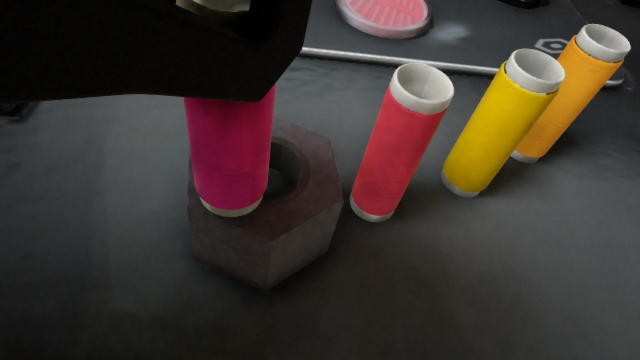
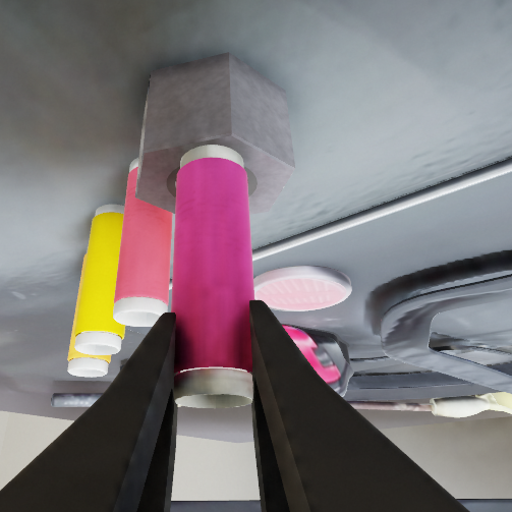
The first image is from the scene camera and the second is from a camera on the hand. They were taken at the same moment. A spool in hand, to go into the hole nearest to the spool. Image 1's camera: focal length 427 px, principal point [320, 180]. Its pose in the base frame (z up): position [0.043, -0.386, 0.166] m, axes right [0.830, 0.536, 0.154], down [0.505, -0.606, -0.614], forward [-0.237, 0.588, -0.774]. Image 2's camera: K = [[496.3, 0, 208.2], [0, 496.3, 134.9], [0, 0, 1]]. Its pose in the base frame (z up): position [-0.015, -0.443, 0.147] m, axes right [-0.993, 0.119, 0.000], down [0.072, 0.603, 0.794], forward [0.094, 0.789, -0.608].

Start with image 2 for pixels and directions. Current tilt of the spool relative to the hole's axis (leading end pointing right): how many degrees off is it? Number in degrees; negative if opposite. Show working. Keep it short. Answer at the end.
Leading end at [211, 162]
50 mm back along its center line: [213, 361]
If it were straight, that would be at [212, 362]
The difference has a component of 0.9 px right
At about 4.83 px/mm, that's 0.9 / 4.83 = 0.2 mm
Its tail end leans asin(0.2 / 50) = 0° that way
So: 0
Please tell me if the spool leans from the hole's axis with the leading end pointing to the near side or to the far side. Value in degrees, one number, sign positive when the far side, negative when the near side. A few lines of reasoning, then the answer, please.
Leading end at [211, 162]
50 mm back along its center line: [213, 361]
If it were straight, that would be at [212, 362]
The difference has a component of 0.2 px to the near side
At about 1.18 px/mm, that's 0.2 / 1.18 = 0.2 mm
Its tail end leans asin(0.2 / 50) = 0° that way
So: 0
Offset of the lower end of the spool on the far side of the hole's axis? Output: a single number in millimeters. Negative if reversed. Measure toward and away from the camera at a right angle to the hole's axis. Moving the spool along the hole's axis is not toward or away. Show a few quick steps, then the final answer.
Image 2: leading end at [211, 162], hole at [211, 184]
Image 1: leading end at [231, 191], hole at [265, 168]
Let g be the gap along the axis, d the offset away from image 2's camera, and s the offset to the right in image 2
s ≈ 0.0 mm
In image 2 it looks -6.0 mm out along the axis: 0.85 g + 0.53 d = -6.0
In image 1 it looks -8.4 mm across the axis (right is positive): 0.64 d - 0.77 s = -8.4
Solving: g = 1.1 mm, d = -13.1 mm
So: -13.1
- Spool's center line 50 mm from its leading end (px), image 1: [228, 25]
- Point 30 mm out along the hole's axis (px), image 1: [272, 86]
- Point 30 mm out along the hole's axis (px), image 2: [212, 286]
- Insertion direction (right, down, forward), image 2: [0.00, -0.79, 0.61]
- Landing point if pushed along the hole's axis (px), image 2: [211, 159]
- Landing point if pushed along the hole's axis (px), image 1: [231, 193]
